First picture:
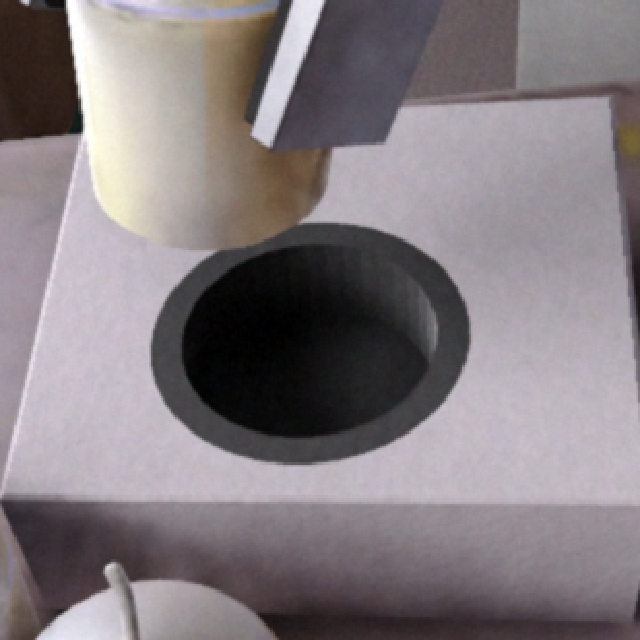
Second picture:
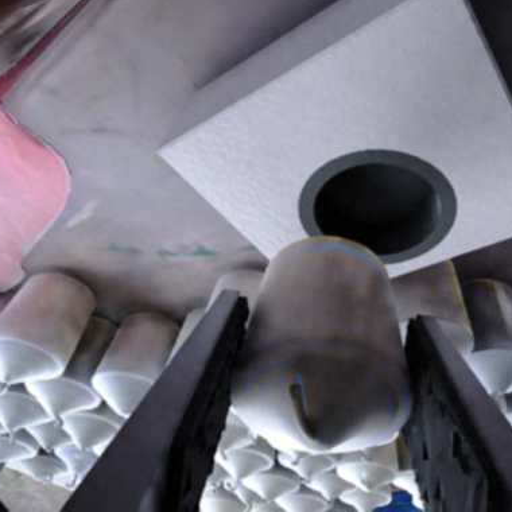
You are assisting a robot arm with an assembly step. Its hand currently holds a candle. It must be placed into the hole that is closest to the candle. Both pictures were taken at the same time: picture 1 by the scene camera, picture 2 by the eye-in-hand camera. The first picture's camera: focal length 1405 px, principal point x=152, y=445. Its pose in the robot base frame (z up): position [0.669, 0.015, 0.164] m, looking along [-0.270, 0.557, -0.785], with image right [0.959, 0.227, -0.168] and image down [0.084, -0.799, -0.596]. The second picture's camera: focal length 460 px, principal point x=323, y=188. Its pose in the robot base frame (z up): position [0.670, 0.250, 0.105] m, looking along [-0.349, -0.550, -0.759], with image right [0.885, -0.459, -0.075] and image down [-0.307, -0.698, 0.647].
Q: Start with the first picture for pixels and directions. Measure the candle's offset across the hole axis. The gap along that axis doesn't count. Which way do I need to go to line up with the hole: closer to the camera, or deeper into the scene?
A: Closer to the camera.
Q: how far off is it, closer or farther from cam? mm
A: farther, 9 mm
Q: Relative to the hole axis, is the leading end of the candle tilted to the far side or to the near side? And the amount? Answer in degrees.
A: near side, 5°
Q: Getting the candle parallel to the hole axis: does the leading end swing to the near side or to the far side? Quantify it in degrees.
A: far side, 5°
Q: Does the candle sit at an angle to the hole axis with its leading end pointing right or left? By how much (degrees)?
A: left, 7°
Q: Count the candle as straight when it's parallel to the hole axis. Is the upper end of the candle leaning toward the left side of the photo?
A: No
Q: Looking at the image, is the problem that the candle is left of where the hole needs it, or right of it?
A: It's left of it.
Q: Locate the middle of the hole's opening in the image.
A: x=307, y=335
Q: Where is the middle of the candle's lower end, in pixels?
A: x=210, y=184
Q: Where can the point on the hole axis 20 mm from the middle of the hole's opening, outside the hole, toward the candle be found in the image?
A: x=295, y=245
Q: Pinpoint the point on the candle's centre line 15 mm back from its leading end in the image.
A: x=208, y=95
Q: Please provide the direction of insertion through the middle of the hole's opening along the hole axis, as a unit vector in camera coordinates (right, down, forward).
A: [0.17, 0.60, 0.79]
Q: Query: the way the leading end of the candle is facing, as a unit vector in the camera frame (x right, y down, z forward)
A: [0.05, 0.68, 0.73]
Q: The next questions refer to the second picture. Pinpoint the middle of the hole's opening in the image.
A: x=376, y=213
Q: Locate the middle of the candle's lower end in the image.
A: x=327, y=280
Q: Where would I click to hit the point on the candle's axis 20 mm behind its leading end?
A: x=323, y=339
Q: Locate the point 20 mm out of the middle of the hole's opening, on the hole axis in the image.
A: x=376, y=262
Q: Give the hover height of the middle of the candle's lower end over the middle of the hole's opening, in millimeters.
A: 27 mm
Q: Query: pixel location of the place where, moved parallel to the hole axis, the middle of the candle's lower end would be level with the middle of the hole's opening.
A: x=332, y=214
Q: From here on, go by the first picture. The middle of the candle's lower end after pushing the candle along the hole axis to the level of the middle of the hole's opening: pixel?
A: x=233, y=307
